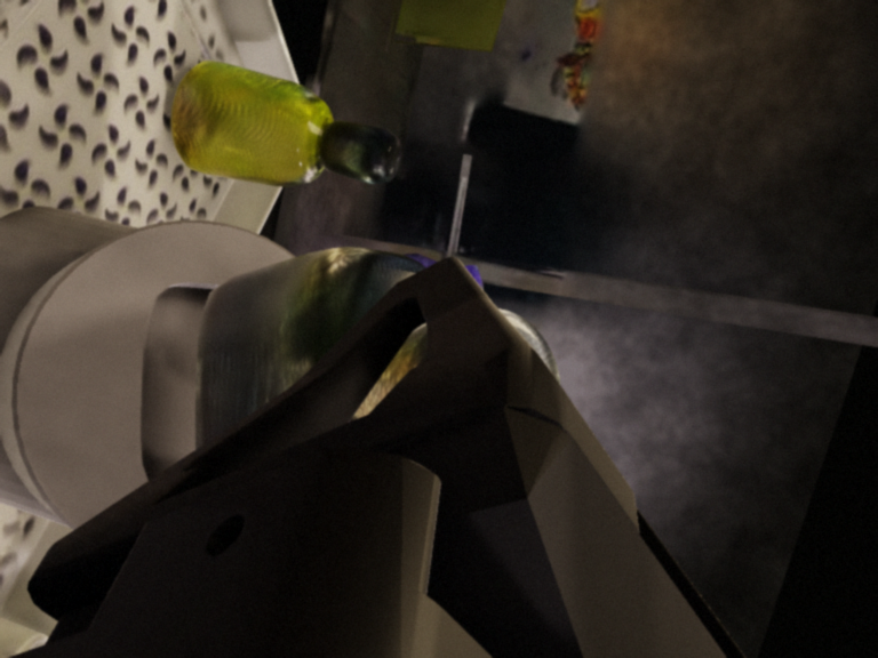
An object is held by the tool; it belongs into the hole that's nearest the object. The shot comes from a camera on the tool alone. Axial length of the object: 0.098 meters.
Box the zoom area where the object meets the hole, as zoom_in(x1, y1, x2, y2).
zoom_in(80, 170, 450, 540)
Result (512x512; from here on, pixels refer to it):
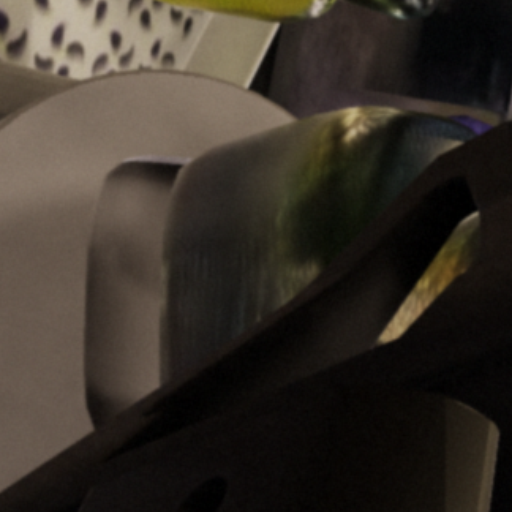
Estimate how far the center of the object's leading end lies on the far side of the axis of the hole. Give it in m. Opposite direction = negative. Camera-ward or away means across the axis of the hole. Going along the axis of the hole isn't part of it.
0.0062
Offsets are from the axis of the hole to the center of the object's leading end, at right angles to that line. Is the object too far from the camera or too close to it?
Too far from the camera, by 6.2 mm.
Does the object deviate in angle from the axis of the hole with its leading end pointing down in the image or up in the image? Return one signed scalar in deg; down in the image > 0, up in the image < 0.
0
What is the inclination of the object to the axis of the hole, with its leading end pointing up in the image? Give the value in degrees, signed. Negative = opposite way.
0
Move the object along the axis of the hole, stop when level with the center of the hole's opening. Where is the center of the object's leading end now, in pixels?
(210, 302)
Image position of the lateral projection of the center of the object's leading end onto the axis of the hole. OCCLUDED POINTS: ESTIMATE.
(215, 305)
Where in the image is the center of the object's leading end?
(244, 303)
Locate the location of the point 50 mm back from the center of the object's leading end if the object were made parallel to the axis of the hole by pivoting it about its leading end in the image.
(371, 307)
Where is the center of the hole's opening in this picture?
(182, 304)
